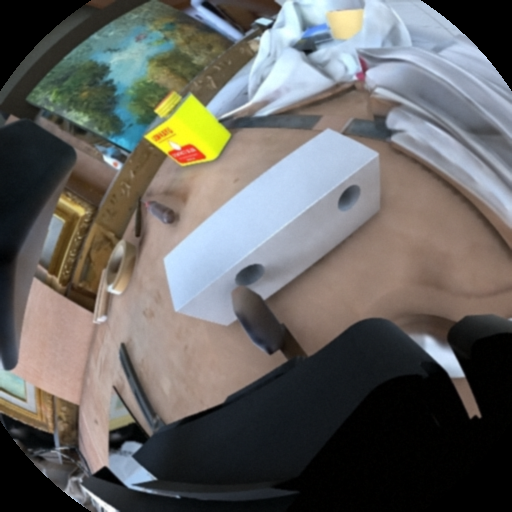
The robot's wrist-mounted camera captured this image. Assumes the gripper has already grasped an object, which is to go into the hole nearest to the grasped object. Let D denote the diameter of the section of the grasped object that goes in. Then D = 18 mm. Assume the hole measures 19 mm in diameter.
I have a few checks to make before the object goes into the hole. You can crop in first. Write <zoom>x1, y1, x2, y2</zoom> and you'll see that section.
<zoom>170, 240, 320, 390</zoom>
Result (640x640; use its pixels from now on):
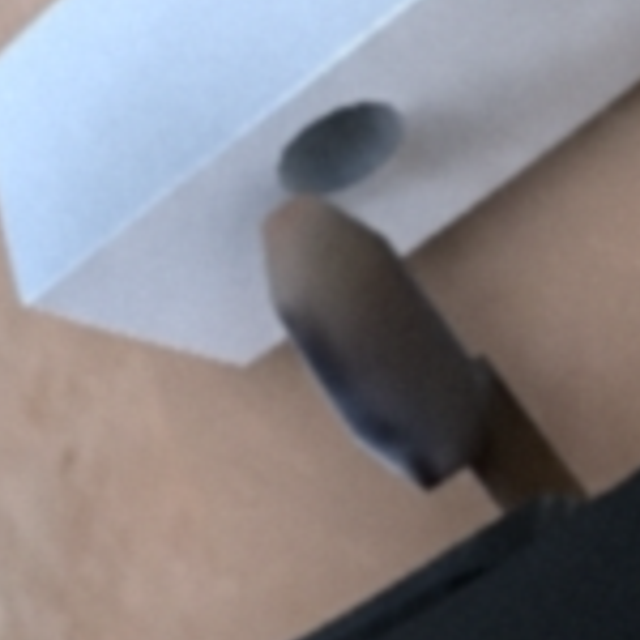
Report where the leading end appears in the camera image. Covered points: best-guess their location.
(288, 213)
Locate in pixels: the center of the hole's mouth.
(342, 151)
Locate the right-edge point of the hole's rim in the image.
(404, 118)
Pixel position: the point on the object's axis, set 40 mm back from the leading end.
(461, 459)
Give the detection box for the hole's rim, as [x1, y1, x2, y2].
[277, 102, 404, 195]
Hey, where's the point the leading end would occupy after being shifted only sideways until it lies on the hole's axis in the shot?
(352, 169)
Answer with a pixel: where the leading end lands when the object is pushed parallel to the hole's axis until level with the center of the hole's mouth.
(278, 194)
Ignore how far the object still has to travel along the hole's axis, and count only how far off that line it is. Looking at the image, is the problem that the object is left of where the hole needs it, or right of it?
It's left of it.
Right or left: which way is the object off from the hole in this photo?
It's off to the left.
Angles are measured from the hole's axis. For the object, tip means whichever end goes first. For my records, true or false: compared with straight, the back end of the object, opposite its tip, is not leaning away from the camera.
False
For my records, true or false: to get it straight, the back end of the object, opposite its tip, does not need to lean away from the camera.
True
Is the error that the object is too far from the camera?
Yes
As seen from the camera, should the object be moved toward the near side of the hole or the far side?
near
